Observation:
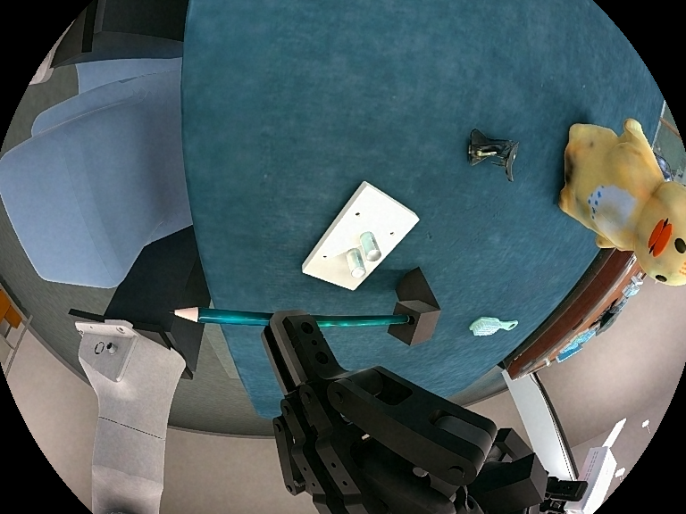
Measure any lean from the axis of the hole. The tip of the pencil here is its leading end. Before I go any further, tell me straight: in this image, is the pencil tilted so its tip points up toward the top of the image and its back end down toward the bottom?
No
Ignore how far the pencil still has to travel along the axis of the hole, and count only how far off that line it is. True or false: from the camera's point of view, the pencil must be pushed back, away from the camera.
False
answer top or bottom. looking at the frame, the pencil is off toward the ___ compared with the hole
top
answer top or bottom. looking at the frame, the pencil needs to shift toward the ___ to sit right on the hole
bottom
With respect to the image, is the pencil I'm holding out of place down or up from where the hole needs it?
up
